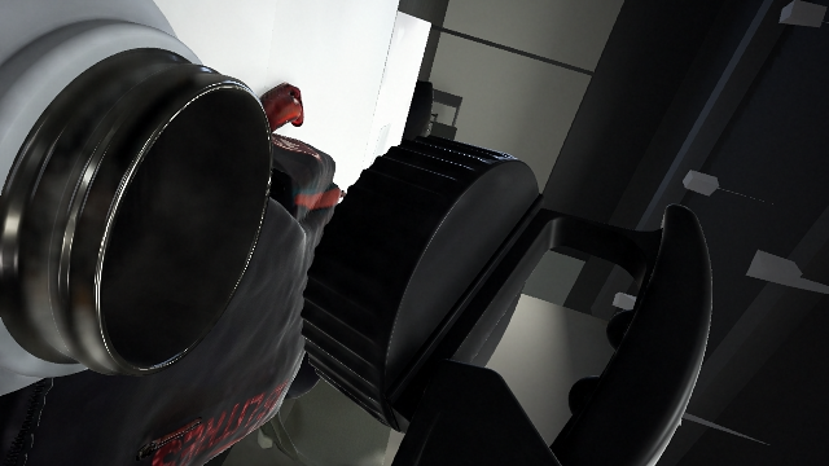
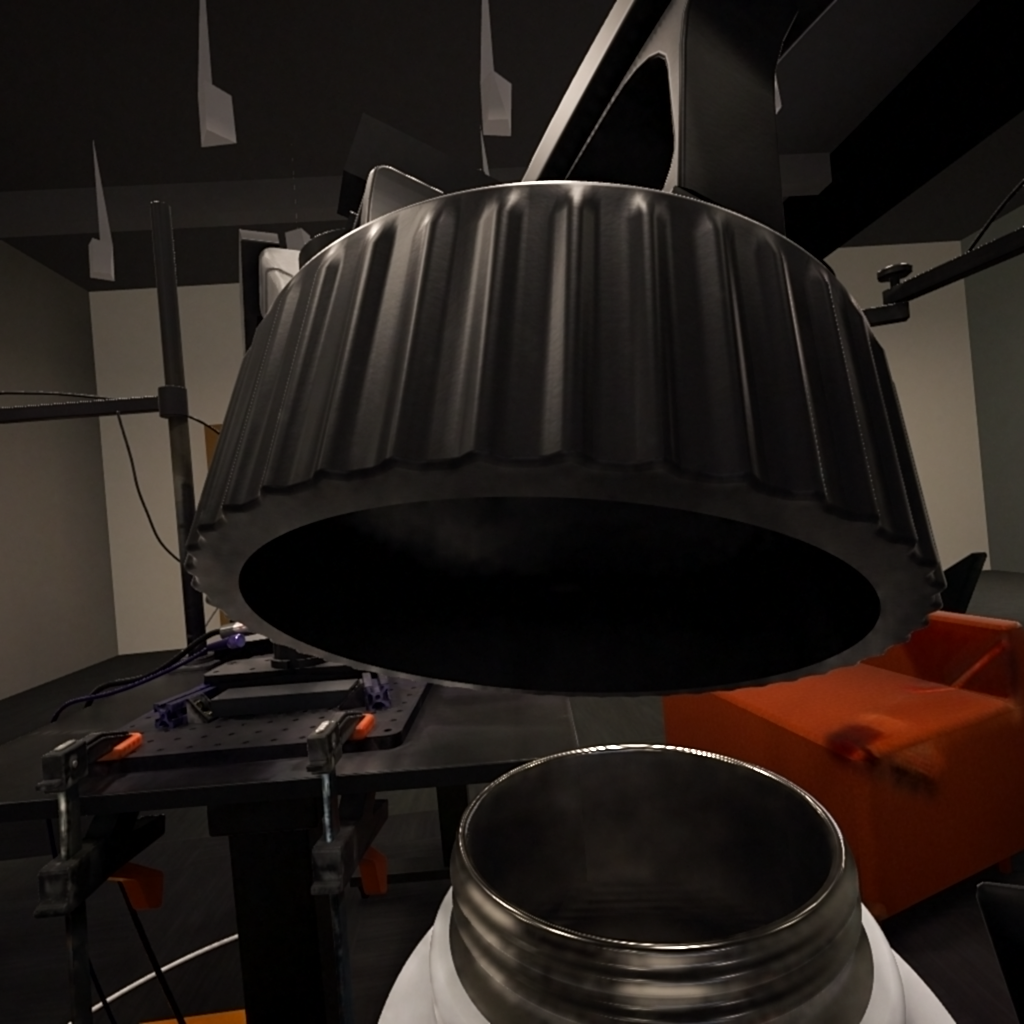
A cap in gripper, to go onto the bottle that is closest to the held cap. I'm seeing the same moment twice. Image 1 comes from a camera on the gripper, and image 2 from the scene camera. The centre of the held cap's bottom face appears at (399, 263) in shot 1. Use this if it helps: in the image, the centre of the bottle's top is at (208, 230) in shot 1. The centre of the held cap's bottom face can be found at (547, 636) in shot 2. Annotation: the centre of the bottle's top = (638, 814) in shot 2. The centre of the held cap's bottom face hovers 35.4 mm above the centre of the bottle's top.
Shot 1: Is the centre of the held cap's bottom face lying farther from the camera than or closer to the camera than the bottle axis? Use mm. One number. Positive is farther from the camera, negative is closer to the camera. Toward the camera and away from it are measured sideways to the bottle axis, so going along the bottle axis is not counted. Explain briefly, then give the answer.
Shot 1: leading end at (399, 263), bottle at (208, 230)
Shot 2: leading end at (547, 636), bottle at (638, 814)
Let g be the gap along the axis, d the offset away from shot 1's camera, and s the offset downward in shot 1
s ≈ -5.4 mm
In shot 1 it looks 46.4 mm out along the axis: 0.91 g + 0.42 d + 0.01 s = 46.4
In shot 2 it looks 16.2 mm out along the axis: 0.89 g - 0.42 d + 0.17 s = 16.2
Solving: g = 35.3 mm, d = 34.1 mm
Answer: 34.1
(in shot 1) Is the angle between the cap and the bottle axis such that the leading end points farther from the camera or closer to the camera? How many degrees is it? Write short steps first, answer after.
If it were straight, the cap would be seen about 87° from end-on
It's seen about 60° from end-on
Its rear end leans 87 - 60 = 27° closer to the camera, so its leading end points farther from the camera
Answer: 27° farther
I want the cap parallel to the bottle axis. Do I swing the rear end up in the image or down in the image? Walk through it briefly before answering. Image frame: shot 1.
Leading end at (399, 263)
50 mm back along its center line: (586, 351)
If it were straight, that would be at (585, 321)
The difference has a component of 27.7 px down in the image
At about 4.31 px/mm, that's 27.7 / 4.31 = 6.4 mm
Its rear end leans asin(6.4 / 50) = 7° that way, so its leading end points up in the image
Answer: up
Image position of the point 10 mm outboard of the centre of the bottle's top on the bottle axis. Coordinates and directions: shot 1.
(257, 245)
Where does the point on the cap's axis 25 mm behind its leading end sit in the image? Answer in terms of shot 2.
(554, 436)
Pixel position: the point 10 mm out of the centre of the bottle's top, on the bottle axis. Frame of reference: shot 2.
(633, 750)
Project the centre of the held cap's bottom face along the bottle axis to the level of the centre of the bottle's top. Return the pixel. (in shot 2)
(573, 981)
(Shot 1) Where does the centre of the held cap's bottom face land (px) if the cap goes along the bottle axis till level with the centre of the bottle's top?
(272, 224)
